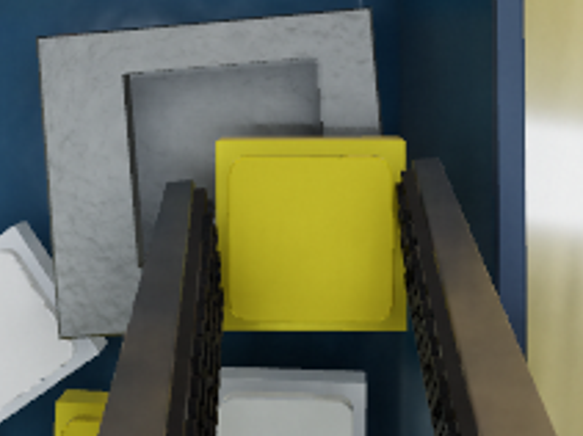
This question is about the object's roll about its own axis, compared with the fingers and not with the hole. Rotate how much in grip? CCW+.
+5°

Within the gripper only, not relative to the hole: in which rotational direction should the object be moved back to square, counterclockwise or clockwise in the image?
Counterclockwise

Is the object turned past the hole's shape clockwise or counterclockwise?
clockwise

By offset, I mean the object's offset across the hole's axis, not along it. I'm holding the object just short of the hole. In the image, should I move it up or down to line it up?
up

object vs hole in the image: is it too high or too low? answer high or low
low

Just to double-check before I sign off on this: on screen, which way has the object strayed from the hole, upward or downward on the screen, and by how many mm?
Downward, 10.2 mm

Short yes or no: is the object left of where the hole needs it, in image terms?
No

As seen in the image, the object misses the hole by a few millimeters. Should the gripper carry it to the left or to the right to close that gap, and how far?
To the left, 15.6 mm

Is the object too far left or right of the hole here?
right
